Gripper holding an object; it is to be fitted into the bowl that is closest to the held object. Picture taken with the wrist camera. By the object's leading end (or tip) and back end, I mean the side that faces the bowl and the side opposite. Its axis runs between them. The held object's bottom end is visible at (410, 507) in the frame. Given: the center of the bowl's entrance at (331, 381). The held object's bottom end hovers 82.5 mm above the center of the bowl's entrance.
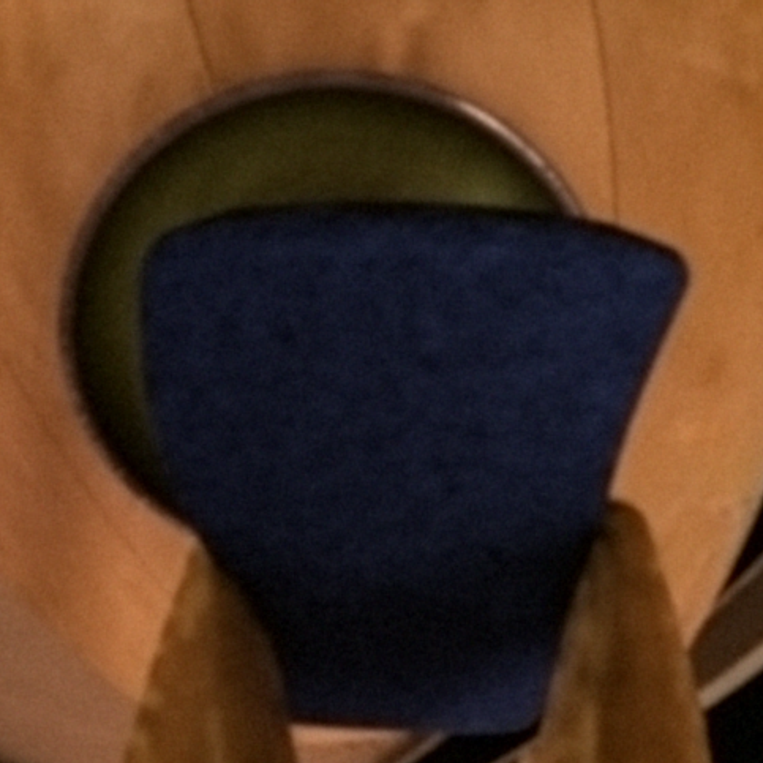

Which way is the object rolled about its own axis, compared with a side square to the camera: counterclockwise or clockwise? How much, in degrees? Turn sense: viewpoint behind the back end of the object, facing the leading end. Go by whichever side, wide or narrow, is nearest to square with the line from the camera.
1° counterclockwise
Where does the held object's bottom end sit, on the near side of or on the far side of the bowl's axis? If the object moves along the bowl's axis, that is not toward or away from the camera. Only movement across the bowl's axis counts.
Near side
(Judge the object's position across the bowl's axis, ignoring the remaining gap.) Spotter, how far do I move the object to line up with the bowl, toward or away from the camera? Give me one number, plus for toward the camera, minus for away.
-16.3 mm
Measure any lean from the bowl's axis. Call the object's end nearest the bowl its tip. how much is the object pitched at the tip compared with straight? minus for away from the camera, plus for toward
-4°
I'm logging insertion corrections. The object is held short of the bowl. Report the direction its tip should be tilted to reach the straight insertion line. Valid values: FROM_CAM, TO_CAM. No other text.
TO_CAM
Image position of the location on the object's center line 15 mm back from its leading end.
(411, 561)
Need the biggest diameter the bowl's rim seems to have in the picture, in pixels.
541
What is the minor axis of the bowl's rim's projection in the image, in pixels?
485
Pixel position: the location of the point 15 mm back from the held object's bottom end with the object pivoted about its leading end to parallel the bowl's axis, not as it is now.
(419, 565)
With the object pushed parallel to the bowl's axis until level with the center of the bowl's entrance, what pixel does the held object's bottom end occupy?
(385, 337)
